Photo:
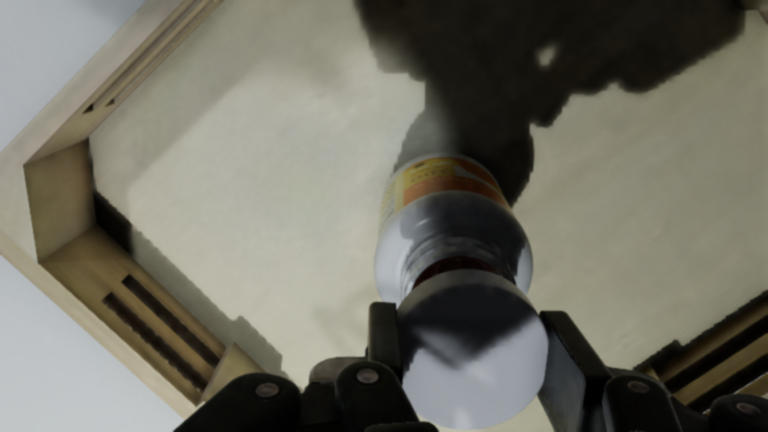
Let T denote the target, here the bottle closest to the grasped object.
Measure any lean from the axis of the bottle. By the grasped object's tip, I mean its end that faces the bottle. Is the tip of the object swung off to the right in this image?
No.
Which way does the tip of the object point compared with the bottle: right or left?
Left
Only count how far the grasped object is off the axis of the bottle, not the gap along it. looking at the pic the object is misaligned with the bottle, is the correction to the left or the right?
to the right
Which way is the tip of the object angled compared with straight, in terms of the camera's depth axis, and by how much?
Away from the camera, 3°
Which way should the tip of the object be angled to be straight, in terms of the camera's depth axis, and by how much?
Toward the camera, 3°
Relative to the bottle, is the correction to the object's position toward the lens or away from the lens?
Away from the lens
